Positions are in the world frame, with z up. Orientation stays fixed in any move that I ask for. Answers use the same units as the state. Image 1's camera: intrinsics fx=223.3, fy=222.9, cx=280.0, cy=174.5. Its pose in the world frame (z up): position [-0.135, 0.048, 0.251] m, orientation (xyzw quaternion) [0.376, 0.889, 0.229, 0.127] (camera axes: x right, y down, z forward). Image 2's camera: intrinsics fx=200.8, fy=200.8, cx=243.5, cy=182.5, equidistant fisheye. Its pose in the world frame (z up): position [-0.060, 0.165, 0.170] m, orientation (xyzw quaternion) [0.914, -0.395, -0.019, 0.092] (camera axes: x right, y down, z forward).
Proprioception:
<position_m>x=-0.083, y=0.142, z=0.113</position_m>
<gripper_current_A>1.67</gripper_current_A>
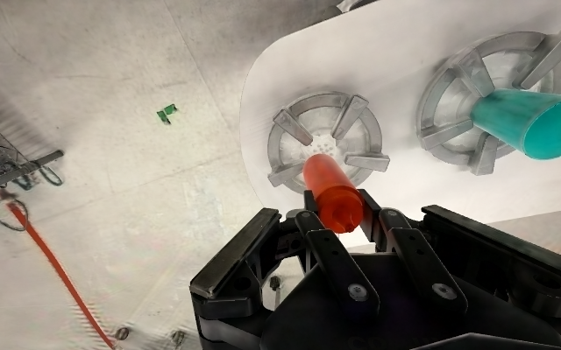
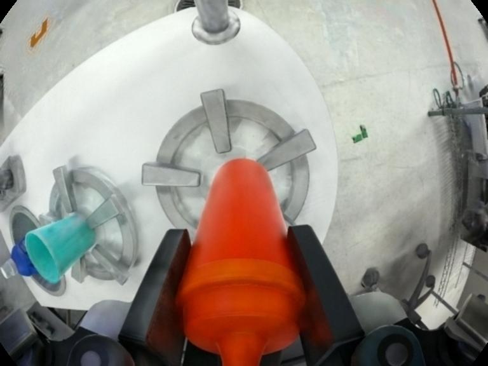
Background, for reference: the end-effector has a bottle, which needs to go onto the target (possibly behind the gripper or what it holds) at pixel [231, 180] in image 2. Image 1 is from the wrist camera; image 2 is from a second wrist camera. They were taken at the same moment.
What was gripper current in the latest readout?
1.67 A

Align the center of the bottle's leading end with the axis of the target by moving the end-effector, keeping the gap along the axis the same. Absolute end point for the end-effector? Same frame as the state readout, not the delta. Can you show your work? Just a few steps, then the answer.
Now at x=-0.083, y=0.142, z=0.113
Move by x=-0.008, y=0.003, z=0.000
x: -0.083 - 0.008 = -0.091
y: 0.142 + 0.003 = 0.145
z: 0.113 + 0.000 = 0.113
=> x=-0.091, y=0.145, z=0.113

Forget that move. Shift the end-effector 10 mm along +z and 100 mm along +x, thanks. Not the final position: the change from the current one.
x=0.100, y=0.000, z=0.010
